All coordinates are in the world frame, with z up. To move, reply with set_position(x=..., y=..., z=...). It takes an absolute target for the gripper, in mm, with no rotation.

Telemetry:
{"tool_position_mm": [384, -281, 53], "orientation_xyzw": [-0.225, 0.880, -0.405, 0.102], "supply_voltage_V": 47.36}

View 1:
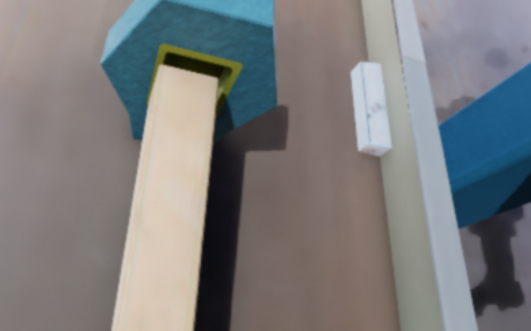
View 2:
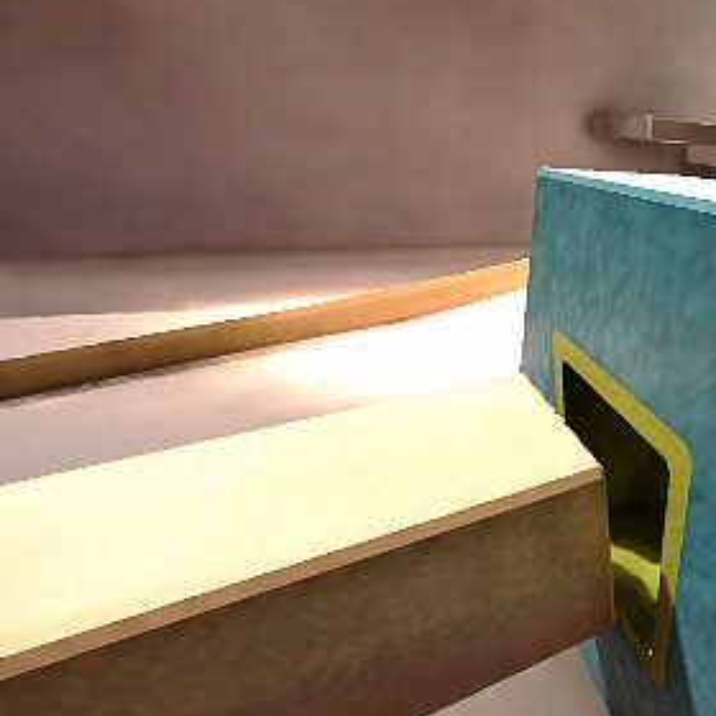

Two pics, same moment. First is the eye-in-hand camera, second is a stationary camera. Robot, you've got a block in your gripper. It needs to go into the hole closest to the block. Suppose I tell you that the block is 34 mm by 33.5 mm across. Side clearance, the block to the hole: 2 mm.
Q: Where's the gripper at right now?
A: [384, -281, 53]
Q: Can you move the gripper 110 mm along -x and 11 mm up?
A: set_position(x=274, y=-281, z=64)
